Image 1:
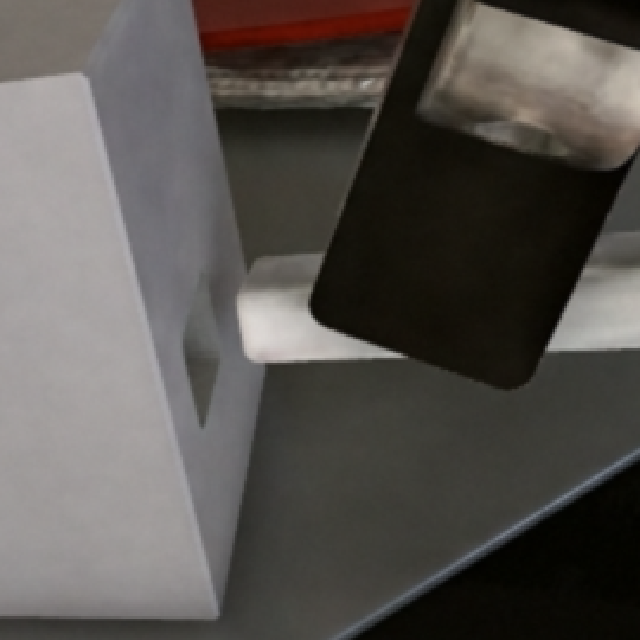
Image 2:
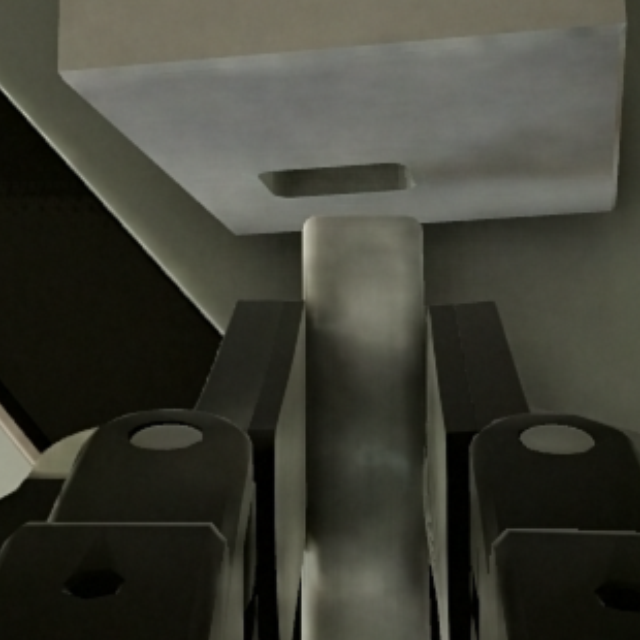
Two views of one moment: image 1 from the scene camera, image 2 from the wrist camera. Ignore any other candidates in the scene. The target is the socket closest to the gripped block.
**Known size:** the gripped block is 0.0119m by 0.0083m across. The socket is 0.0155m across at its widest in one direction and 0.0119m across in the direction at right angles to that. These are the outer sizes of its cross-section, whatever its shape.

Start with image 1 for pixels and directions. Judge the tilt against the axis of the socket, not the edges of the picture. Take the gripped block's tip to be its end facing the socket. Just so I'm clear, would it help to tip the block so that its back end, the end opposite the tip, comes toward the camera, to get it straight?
No
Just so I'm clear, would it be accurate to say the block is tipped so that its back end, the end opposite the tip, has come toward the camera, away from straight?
Yes
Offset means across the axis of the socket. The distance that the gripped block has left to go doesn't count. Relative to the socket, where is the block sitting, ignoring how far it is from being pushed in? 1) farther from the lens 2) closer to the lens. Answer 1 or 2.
1
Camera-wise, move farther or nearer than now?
Nearer
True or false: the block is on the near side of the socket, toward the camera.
False
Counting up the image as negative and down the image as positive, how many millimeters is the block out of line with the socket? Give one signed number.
-3.9 mm
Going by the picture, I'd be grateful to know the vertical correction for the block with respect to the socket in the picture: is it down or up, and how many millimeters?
Down, 3.9 mm
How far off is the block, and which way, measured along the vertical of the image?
3.9 mm toward the top
